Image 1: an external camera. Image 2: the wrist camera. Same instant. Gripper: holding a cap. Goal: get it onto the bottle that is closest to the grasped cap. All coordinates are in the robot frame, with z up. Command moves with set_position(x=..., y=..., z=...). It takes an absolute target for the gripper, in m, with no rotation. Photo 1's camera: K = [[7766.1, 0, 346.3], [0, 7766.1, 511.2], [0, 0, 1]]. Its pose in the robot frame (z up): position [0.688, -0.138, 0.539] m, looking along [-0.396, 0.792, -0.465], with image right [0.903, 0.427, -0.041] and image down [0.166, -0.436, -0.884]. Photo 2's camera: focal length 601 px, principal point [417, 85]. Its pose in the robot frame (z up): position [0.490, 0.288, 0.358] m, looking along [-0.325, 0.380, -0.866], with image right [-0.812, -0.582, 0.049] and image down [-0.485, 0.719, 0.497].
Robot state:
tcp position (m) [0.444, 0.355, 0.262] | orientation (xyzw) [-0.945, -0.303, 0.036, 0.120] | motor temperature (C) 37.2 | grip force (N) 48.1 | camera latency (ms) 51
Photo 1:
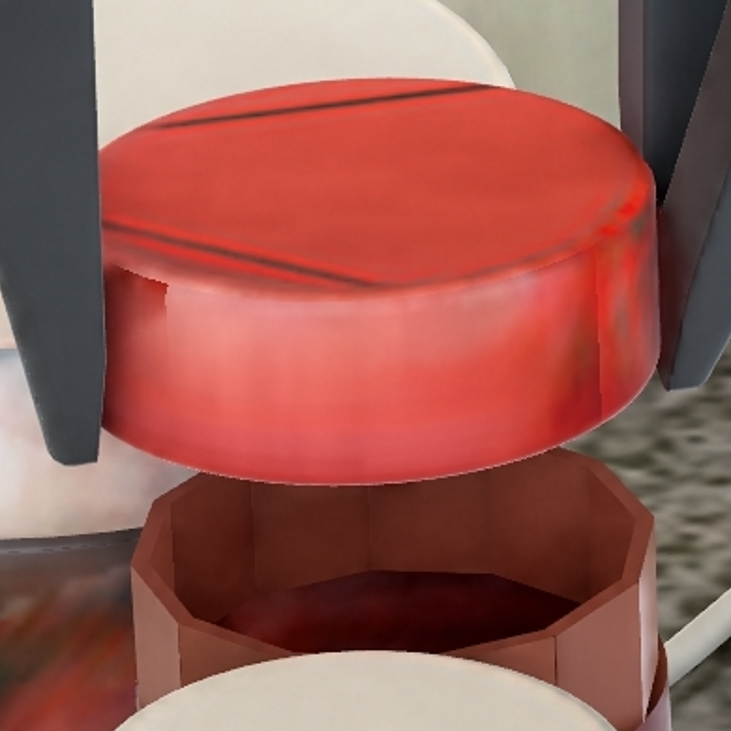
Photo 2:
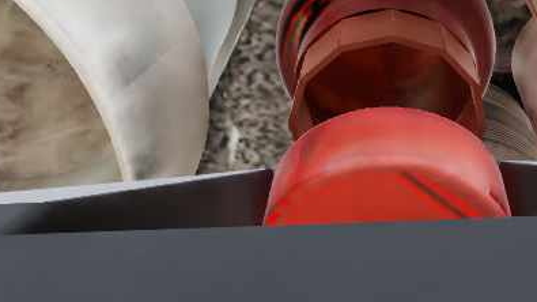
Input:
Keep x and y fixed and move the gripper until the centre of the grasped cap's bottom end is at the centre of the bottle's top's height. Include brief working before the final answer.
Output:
Now at [0.444, 0.355, 0.262]
Move by [0.000, 0.000, -0.009]
x: 0.444 + 0.000 = 0.444
y: 0.355 + 0.000 = 0.355
z: 0.262 - 0.009 = 0.253
Final answer: set_position(x=0.444, y=0.355, z=0.253)
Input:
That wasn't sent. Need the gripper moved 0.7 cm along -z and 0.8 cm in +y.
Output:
set_position(x=0.444, y=0.363, z=0.255)
